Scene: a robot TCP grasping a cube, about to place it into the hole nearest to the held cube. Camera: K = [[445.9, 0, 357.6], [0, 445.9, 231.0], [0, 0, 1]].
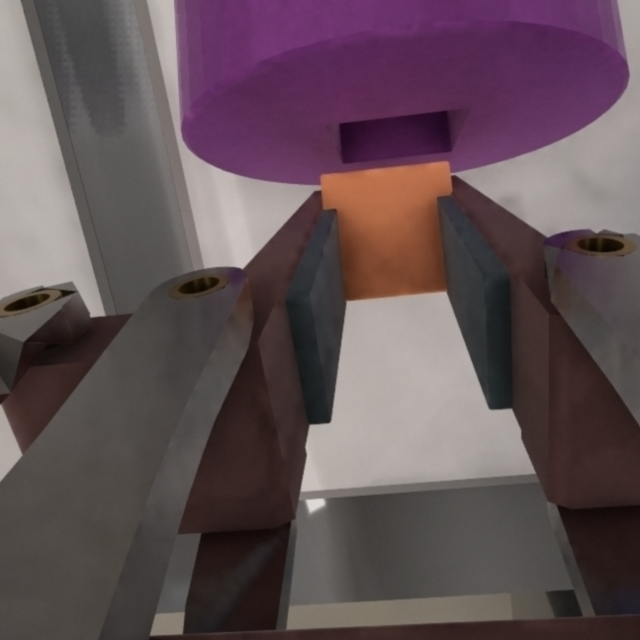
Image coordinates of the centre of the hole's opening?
x=396, y=140
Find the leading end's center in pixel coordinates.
x=383, y=181
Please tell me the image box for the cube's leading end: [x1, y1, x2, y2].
[319, 160, 449, 198]
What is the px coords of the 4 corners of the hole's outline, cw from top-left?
x=324, y=125, x=471, y=107, x=451, y=151, x=342, y=164
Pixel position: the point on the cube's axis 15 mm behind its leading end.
x=390, y=242
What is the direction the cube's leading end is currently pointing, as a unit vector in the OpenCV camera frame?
[-0.10, -0.99, 0.10]
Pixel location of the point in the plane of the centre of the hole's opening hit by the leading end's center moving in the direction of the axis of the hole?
x=380, y=147
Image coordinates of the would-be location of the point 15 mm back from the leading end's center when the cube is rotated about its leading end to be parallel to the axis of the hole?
x=389, y=242
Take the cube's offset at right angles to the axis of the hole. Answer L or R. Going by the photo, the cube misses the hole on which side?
L
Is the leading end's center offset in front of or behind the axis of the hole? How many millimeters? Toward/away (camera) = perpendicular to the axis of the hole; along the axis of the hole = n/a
4.1 mm behind
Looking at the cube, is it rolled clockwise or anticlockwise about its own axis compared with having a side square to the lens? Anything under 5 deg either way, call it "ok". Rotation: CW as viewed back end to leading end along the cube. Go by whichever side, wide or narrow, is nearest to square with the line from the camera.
ok
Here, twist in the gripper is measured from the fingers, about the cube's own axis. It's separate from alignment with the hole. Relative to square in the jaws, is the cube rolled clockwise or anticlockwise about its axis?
Clockwise
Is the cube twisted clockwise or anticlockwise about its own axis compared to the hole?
Clockwise
